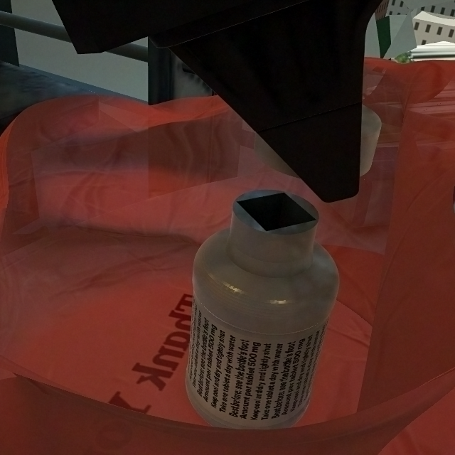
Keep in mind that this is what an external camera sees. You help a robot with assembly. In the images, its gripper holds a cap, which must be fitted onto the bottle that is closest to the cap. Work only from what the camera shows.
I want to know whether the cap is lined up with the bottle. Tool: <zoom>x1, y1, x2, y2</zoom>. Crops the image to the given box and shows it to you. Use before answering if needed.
<zoom>190, 50, 430, 290</zoom>
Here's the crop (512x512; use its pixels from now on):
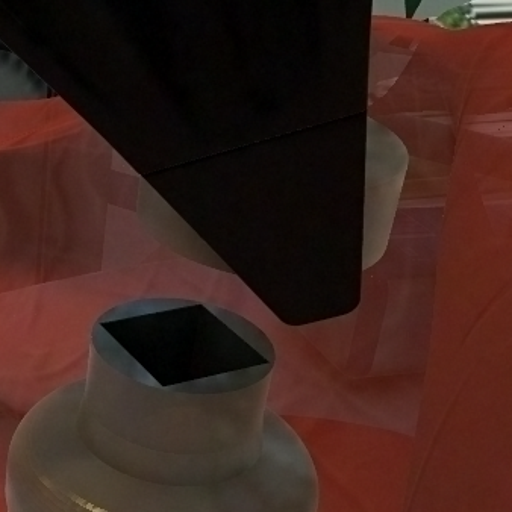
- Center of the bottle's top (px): [183, 342]
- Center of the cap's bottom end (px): [260, 220]
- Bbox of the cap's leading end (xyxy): [136, 168, 386, 281]
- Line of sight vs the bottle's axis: 60 degrees
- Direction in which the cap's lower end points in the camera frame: [-0.08, 0.83, 0.55]
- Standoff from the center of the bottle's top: 23 mm
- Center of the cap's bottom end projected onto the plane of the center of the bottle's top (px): [236, 347]

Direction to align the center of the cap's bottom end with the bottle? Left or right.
Left

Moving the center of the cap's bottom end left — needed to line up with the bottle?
Yes

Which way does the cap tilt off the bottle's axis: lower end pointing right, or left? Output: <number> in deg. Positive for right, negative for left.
0

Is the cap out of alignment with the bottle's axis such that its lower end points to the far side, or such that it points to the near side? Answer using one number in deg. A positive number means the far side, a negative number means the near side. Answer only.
1
